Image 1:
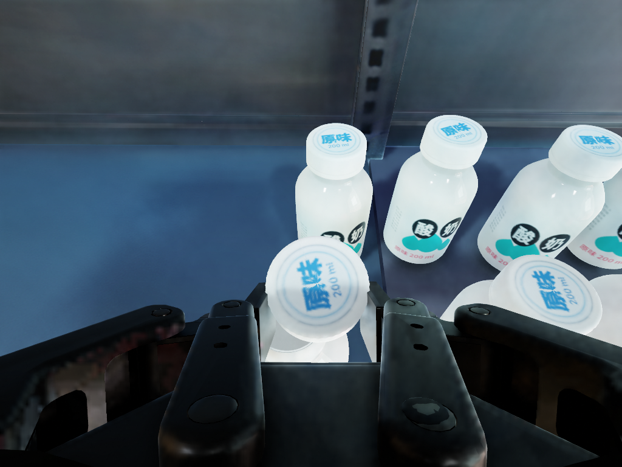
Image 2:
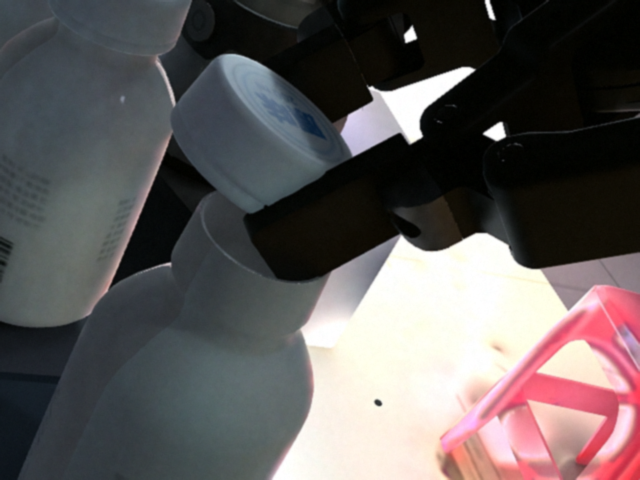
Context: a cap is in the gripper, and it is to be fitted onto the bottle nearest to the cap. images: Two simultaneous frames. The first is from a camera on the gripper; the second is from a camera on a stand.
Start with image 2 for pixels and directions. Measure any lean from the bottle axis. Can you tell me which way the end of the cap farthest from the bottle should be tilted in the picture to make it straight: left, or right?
Left

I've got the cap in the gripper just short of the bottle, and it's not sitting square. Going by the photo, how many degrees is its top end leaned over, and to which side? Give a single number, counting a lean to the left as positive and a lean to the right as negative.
-13.3°

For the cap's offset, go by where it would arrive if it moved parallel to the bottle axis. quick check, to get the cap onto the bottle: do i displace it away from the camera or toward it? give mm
toward the camera, 7.3 mm

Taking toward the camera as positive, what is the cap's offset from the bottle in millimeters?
-7.3 mm

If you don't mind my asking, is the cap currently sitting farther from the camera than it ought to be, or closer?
farther

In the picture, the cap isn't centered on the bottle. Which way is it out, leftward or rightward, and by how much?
Leftward, 11.9 mm

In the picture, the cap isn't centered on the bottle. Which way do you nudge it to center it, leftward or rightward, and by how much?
Rightward, 11.9 mm

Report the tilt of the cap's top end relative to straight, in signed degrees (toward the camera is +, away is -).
-7.5°

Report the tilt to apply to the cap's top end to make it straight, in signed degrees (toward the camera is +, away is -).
+7.5°
